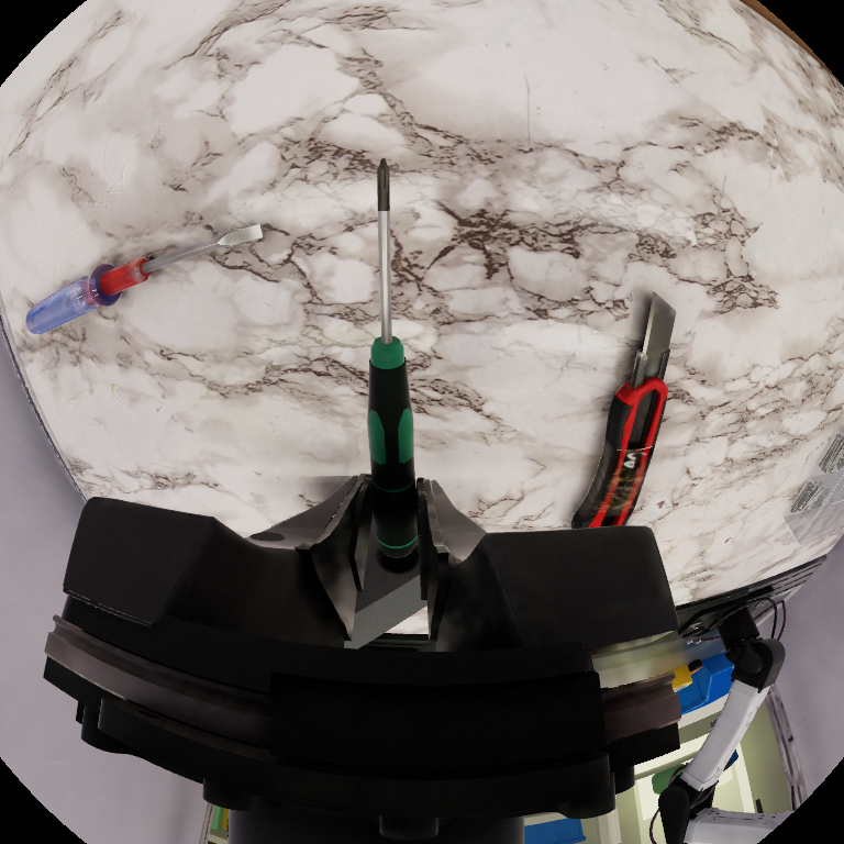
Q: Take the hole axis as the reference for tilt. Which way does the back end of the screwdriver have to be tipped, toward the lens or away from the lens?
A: Away from the lens

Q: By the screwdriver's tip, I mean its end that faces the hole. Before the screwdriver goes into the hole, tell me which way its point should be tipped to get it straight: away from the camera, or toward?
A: Toward

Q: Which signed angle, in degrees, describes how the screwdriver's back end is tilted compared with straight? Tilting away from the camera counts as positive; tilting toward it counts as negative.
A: -5°

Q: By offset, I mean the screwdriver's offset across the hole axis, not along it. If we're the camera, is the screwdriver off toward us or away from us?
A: toward us

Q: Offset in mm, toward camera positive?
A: 2 mm

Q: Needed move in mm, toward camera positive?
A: -2 mm
